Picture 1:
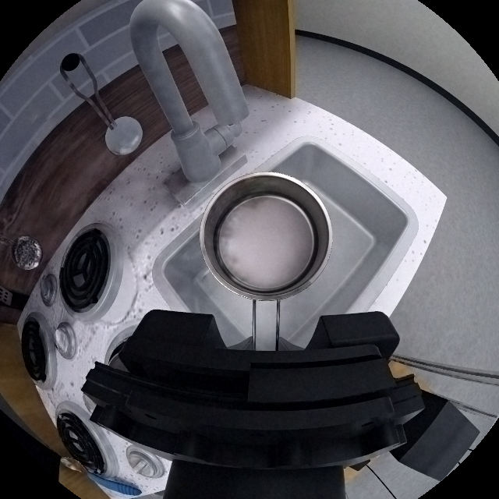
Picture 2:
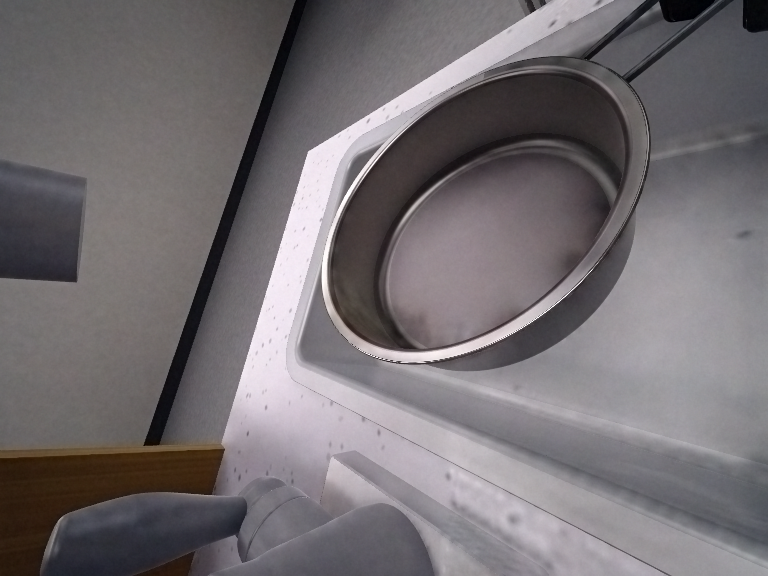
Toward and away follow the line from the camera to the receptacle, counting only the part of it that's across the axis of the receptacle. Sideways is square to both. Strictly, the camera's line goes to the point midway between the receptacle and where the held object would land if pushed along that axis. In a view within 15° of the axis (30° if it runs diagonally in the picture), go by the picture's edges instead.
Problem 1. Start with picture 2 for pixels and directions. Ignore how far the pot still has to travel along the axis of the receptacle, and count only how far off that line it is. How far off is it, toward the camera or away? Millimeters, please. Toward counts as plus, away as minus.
+28.0 mm
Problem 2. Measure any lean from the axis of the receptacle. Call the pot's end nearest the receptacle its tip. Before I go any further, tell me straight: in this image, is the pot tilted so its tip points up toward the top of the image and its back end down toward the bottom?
No
